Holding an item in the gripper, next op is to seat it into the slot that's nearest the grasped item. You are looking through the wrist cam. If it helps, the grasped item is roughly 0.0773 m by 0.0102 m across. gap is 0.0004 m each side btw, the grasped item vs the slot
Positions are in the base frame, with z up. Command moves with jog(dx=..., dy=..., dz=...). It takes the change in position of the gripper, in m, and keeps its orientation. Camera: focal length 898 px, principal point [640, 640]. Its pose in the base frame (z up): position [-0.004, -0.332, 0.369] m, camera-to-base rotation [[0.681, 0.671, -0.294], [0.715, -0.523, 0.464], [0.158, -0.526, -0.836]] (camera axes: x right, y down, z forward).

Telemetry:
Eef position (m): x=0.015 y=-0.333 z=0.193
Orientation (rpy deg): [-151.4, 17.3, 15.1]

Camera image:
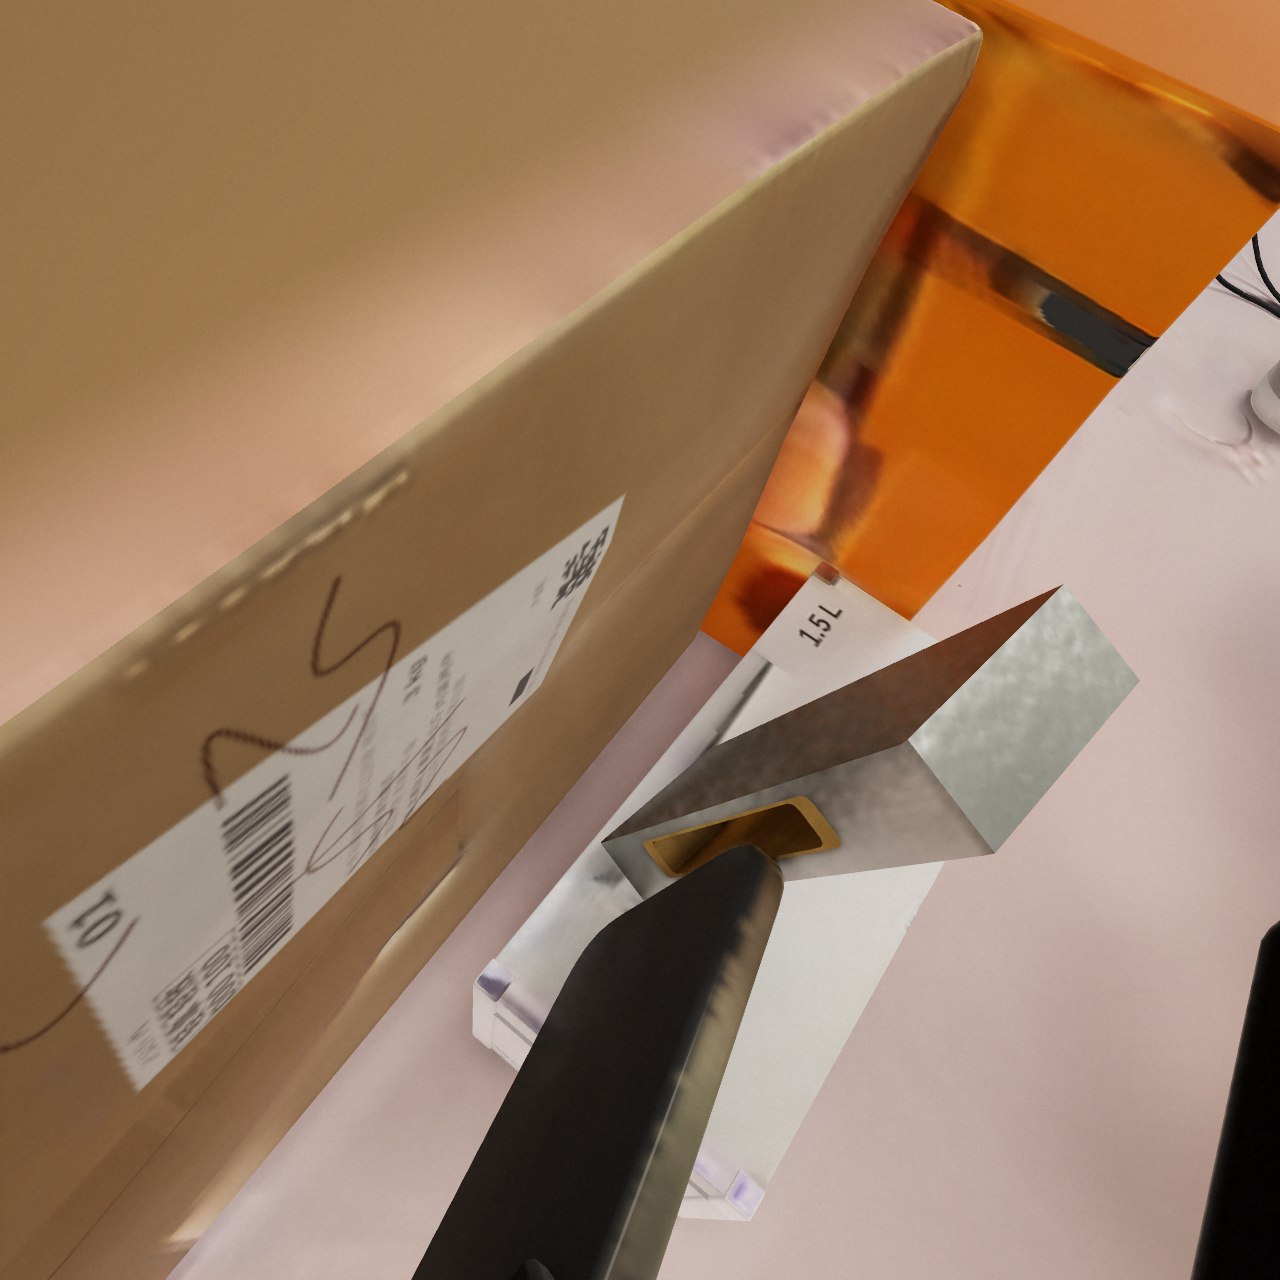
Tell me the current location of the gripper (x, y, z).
x=0.015 y=-0.333 z=0.193
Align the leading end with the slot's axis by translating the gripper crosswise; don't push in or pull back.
jog(dx=-0.001, dy=0.000, dz=0.015)
